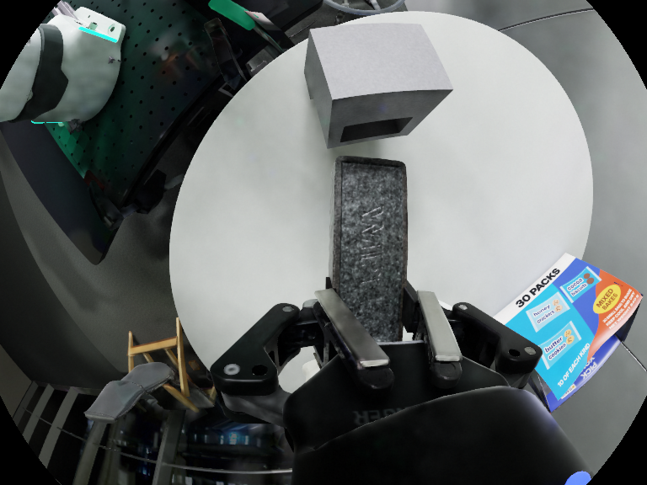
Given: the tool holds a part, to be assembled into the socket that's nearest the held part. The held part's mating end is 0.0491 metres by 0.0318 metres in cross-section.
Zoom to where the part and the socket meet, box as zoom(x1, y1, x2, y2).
zoom(200, 70, 490, 360)
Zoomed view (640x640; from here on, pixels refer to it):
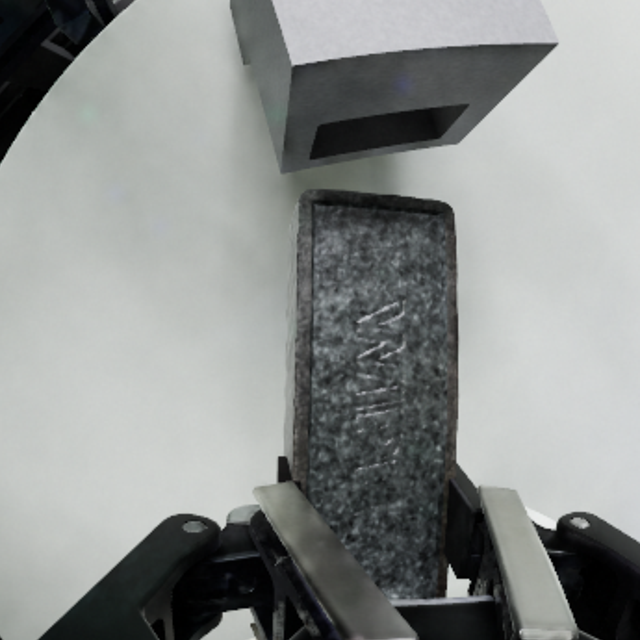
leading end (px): [367, 209]
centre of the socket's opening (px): [386, 131]
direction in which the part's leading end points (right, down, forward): [0.02, -1.00, 0.04]
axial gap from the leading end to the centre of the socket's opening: 24.6 mm
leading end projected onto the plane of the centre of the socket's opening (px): [348, 140]
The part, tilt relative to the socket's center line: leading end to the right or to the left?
right
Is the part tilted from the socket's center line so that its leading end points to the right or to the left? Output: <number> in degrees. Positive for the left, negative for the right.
-12
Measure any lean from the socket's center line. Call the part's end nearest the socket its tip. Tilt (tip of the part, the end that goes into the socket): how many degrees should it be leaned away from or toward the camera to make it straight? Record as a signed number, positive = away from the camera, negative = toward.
-10°
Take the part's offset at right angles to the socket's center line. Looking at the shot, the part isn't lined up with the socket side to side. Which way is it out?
Left
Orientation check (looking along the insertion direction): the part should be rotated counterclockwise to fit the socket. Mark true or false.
True
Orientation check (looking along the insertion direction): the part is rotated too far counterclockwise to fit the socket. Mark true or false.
False
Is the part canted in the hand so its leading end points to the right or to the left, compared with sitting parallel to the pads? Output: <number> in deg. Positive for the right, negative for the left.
0
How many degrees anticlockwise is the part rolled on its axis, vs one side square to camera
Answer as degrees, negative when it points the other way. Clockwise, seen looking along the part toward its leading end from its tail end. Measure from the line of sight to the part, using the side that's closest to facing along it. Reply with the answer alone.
-14
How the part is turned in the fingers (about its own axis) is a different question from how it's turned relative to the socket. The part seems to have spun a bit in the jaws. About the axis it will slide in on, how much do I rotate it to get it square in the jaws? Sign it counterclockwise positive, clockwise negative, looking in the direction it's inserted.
3°
